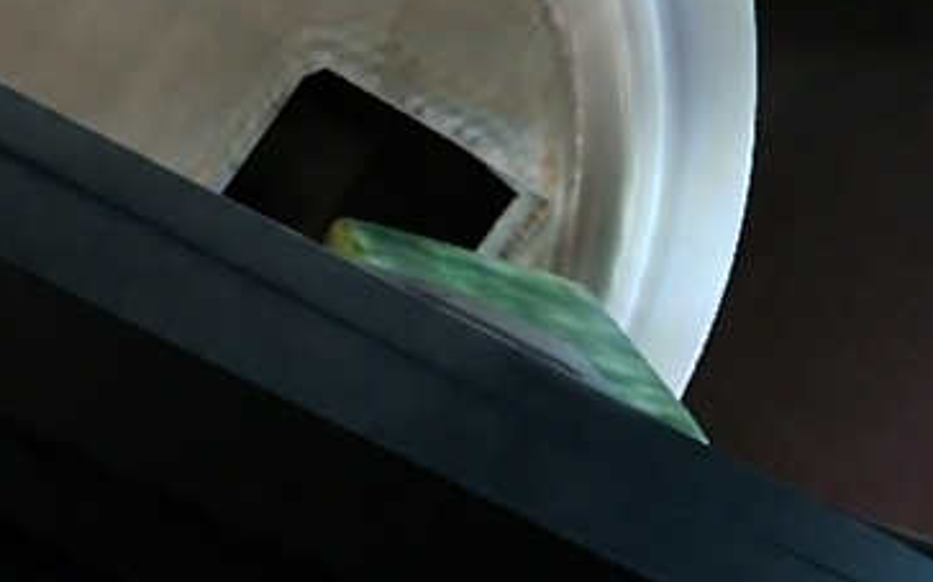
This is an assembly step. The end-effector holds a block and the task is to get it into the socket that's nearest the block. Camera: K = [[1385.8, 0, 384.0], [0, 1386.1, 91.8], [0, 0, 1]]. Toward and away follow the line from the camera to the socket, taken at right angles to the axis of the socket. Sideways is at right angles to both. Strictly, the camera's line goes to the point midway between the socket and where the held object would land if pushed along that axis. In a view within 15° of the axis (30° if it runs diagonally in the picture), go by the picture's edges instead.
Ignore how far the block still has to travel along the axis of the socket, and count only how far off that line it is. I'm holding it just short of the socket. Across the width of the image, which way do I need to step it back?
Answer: To the left.
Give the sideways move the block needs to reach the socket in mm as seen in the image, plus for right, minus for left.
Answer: -1 mm
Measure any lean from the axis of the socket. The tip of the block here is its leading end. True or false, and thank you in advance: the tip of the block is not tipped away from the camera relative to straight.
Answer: False
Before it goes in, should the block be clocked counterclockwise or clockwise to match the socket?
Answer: clockwise
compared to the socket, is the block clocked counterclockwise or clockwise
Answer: counterclockwise
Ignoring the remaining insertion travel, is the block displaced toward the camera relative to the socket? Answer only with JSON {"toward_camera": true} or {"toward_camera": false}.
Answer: {"toward_camera": false}
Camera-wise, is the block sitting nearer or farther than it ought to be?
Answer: farther
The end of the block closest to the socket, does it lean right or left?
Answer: It leans right.
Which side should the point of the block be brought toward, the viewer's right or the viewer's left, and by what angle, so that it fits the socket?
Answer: The viewer's left, 3°
